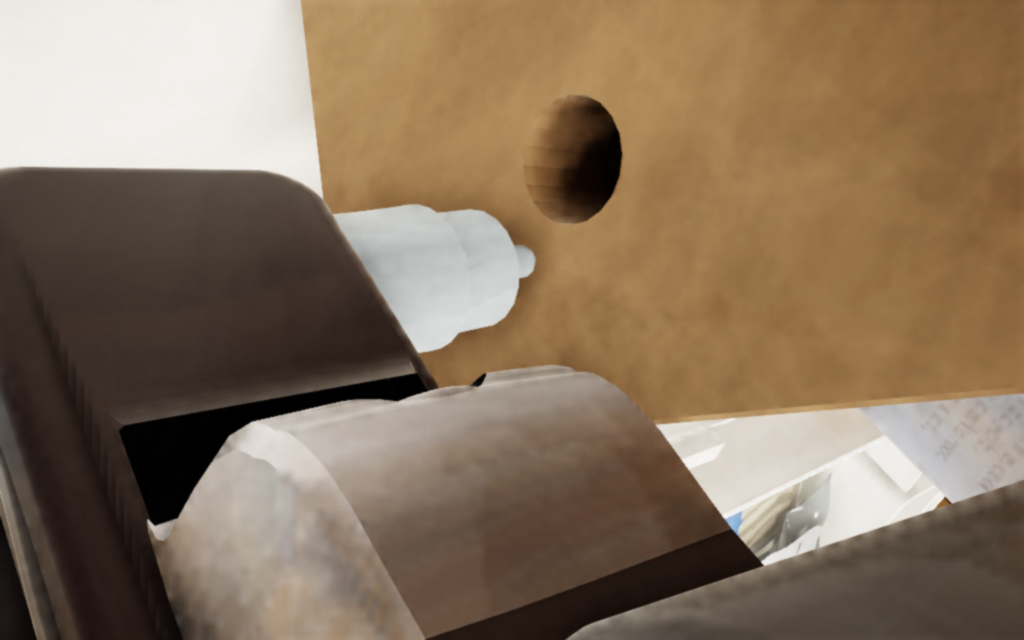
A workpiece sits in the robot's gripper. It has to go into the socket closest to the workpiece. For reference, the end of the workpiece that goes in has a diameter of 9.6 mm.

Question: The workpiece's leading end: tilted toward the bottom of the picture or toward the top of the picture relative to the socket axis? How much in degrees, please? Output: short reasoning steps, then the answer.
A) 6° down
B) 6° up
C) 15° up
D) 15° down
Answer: Leading end at [530, 259]
10 mm back along its center line: [445, 273]
If it were straight, that would be at [444, 259]
The difference has a component of 13.9 px toward the bottom of the picture
At about 12.62 px/mm, that's 13.9 / 12.62 = 1.1 mm
Its rear end leans asin(1.1 / 10) = 6° that way, so its leading end points toward the top of the picture
Answer: B

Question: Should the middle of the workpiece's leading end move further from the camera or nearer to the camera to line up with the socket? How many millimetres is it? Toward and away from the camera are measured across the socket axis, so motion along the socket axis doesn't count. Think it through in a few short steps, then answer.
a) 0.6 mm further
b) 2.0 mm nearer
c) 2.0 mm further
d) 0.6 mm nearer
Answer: Leading end at [530, 259], socket at [570, 159]
Gap along the axis ≈ 2.2 mm
Pushed straight in, it lands at [547, 259]
Its miss has a component of 17.3 px further from the camera
Scale that way ≈ 8.71 px/mm
Offset = 17.3 / 8.71 = 2.0 mm
Answer: b

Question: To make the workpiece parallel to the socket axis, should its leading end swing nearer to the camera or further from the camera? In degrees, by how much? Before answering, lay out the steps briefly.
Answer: If it were straight, the workpiece would be seen about 43° from end-on
It's seen about 43° from end-on
Its rear end leans 43 - 43 = 0°
Answer: 0°
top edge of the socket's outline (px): [574, 93]
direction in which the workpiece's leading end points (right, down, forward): [0.68, -0.15, 0.72]
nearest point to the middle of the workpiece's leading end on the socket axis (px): [553, 157]
